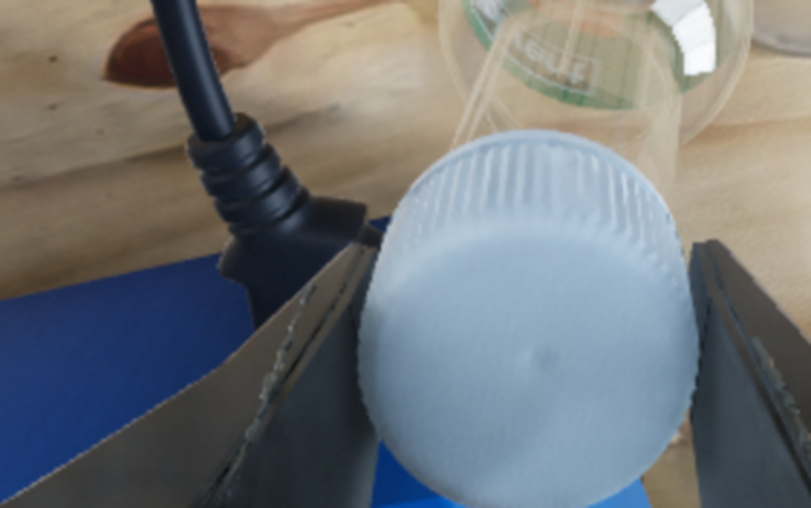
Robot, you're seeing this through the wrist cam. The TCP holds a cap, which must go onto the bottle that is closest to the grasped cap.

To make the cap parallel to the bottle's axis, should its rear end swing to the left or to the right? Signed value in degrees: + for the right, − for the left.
-4

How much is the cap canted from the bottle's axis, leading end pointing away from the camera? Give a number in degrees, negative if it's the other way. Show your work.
If it were straight, the cap would be seen about 37° from end-on
It's seen about 22° from end-on
Its rear end leans 37 - 22 = 15° nearer to the camera, so its leading end points further from the camera
Answer: 15

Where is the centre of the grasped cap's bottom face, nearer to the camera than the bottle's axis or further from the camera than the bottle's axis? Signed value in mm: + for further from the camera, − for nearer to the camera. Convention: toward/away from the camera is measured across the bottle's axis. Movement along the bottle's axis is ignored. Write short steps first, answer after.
Leading end at [533, 272], bottle at [558, 172]
Gap along the axis ≈ 18.6 mm
Pushed straight on, it lands at [553, 178]
Its miss has a component of 6.7 px further from the camera
Scale that way ≈ 7.21 px/mm
Offset = 6.7 / 7.21 = 0.9 mm
Answer: 0.9

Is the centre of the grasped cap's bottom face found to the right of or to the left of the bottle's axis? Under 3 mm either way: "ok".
ok
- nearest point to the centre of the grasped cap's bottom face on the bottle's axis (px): [537, 266]
